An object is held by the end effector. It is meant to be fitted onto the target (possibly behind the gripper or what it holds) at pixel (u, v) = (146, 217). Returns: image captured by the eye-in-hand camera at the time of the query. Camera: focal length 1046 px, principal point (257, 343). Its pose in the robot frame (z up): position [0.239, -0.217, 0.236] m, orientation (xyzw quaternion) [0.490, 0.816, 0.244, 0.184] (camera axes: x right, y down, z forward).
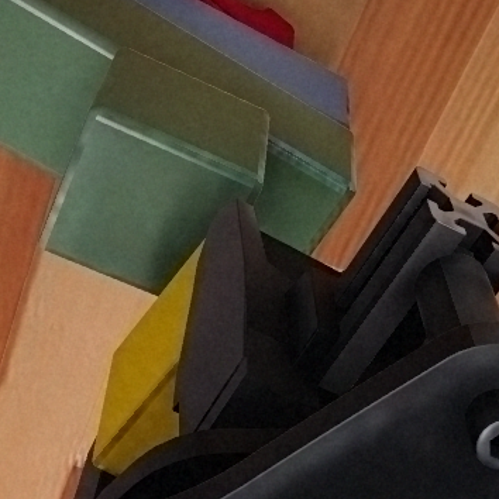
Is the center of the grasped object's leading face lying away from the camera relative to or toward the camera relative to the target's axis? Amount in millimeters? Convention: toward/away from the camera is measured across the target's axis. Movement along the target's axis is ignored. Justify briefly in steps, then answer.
Leading end at (242, 336), target at (146, 217)
Gap along the axis ≈ 18.7 mm
Pushed straight on, it lands at (250, 272)
Its miss has a component of 31.2 px away from the camera
Scale that way ≈ 5.21 px/mm
Offset = 31.2 / 5.21 = 6.0 mm
Final answer: 6.0 mm away
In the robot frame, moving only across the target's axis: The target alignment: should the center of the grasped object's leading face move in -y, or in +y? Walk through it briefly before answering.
Move right ≈ -18.7 mm, along [-0.25, 0.97, 0.00]
Move away from the camera ≈ -6.0 mm, along [0.97, 0.25, 0.00]
y: -18.7 × 0.97 + -6.0 × 0.25 = -19.6 mm
Final answer: -y
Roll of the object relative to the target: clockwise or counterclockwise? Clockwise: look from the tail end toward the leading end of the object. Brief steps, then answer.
Across its leading end, its midline runs from (162, 288) to (317, 381)
Matched to the target, that would run from (153, 302) to (327, 368)
So it's rolled about 12° clockwise
Final answer: clockwise
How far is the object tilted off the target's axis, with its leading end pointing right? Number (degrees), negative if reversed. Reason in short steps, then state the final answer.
Leading end at (242, 336)
10 mm back along its center line: (241, 375)
If it were straight, that would be at (237, 375)
The difference has a component of 3.8 px right
At about 6.86 px/mm, that's 3.8 / 6.86 = 0.6 mm
Its tail end leans asin(0.6 / 10) = 3° that way, so its leading end points left
Final answer: -3
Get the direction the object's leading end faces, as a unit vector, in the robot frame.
[0.03, -0.05, -1.00]
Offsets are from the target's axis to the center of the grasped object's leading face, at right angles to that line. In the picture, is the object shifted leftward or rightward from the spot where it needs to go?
It's shifted rightward.
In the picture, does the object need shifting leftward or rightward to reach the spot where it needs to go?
It needs shifting leftward.
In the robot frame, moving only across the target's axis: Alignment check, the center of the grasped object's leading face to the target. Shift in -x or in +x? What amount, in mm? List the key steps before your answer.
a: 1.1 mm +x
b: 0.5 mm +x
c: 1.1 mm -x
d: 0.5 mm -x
Move right ≈ -18.7 mm, along [-0.25, 0.97, 0.00]
Move away from the camera ≈ -6.0 mm, along [0.97, 0.25, 0.00]
x: -18.7 × -0.25 + -6.0 × 0.97 = -1.1 mm
Final answer: c
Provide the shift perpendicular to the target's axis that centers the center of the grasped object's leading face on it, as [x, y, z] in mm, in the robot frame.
[-1.1, -19.6, 0.0]
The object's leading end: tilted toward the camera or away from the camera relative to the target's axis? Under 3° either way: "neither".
neither
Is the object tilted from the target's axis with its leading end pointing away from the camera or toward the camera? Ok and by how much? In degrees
1° away
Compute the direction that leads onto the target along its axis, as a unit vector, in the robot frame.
[0.00, 0.00, -1.00]
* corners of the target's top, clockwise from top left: (88, 105), (266, 183), (197, 317), (33, 250)
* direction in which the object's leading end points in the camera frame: [0.00, -0.57, 0.82]
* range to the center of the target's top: 17.3 cm
